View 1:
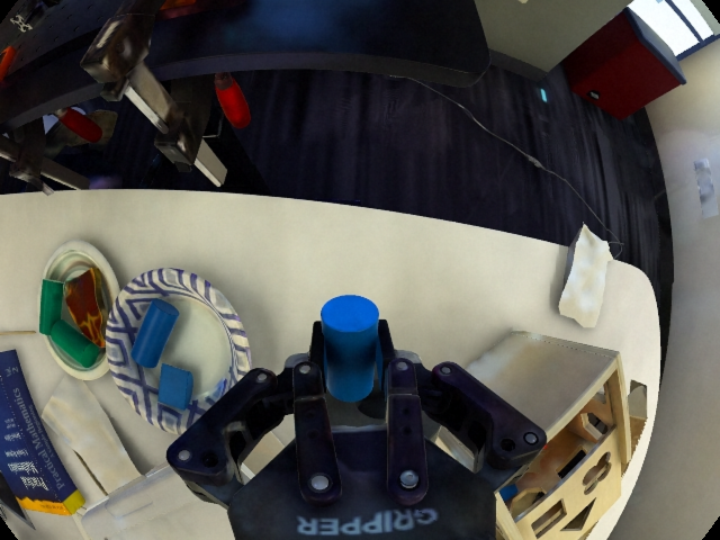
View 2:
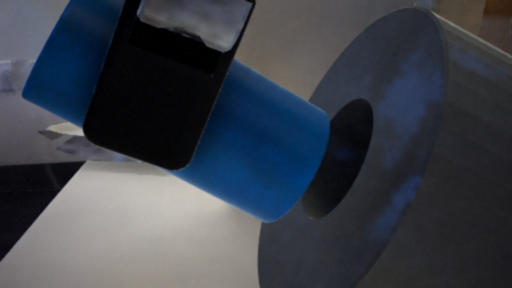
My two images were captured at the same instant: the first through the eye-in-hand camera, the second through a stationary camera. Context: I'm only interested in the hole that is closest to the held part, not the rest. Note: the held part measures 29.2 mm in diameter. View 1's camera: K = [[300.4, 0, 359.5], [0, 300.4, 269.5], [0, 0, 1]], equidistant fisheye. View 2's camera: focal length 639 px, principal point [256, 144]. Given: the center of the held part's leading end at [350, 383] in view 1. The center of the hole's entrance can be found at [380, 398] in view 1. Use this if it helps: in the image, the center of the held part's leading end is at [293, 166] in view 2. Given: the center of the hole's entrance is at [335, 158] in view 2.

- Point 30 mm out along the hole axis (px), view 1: [382, 367]
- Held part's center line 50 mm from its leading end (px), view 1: [349, 326]
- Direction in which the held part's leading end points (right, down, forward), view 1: [-0.02, 0.85, 0.53]
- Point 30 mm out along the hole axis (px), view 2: [235, 112]
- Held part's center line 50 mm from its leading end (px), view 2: [98, 58]
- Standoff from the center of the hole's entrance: 16 mm
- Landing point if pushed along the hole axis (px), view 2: [353, 192]
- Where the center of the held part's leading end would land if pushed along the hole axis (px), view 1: [350, 399]
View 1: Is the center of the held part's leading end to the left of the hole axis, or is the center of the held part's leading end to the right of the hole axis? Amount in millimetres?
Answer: Left, 20 mm
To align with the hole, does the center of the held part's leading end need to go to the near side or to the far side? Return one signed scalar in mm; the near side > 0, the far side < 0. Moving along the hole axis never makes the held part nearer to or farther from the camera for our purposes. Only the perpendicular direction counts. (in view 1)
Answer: -1
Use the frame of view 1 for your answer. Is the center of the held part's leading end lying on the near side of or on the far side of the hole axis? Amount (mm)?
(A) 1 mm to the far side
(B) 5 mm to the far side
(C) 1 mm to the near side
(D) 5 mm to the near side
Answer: C
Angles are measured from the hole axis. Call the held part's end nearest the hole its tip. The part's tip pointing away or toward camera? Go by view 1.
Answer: away
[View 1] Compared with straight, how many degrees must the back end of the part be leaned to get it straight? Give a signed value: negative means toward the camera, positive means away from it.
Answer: +5°
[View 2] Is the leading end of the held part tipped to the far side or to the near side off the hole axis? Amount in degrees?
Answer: Far side, 1°
